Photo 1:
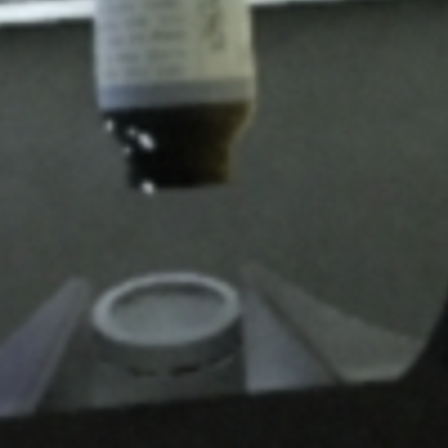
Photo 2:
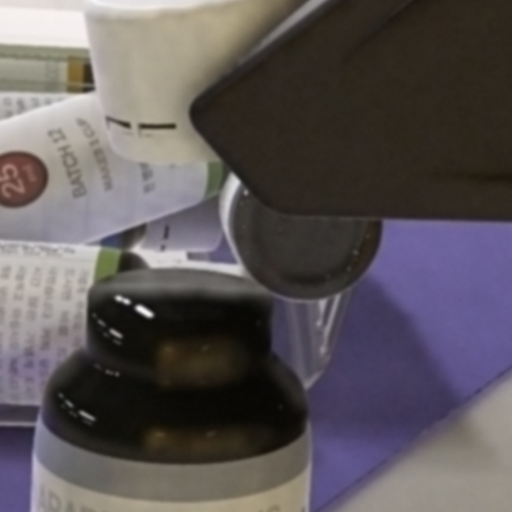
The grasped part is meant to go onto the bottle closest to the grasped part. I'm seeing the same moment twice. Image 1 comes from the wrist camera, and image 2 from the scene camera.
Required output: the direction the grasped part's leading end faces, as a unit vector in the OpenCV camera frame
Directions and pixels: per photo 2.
[0.15, 0.96, 0.25]

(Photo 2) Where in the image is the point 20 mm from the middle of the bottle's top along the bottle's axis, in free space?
(193, 69)

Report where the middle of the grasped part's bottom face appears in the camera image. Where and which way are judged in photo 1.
(167, 306)

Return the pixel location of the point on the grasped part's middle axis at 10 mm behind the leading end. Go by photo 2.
(210, 12)

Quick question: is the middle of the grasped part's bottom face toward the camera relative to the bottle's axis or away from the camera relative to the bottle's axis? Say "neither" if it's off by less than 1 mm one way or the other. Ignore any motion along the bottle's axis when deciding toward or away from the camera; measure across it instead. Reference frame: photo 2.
away

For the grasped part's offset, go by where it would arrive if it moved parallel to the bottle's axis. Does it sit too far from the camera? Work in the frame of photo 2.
Yes.

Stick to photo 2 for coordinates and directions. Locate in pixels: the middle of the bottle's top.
(181, 295)

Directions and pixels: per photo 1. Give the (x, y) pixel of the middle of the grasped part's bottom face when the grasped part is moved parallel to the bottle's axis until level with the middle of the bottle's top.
(161, 187)

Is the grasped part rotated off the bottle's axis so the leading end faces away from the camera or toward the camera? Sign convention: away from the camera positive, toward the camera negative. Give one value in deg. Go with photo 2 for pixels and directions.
3

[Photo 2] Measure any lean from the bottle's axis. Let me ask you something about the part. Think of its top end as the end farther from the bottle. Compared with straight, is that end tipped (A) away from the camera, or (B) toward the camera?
B

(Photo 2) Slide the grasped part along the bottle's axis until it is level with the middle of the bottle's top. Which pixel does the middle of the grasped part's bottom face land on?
(221, 284)

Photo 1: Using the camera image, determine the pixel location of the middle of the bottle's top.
(181, 183)

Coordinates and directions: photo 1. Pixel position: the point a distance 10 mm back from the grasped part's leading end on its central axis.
(171, 387)

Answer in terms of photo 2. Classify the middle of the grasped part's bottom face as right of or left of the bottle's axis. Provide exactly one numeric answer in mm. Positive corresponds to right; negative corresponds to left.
3

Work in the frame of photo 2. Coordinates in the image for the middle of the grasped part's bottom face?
(230, 123)

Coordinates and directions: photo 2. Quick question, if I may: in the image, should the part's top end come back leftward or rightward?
It should come back 13° rightward.

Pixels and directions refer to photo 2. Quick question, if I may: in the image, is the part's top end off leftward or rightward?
It is off 13° leftward.

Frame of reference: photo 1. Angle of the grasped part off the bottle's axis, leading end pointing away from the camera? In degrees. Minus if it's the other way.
-13
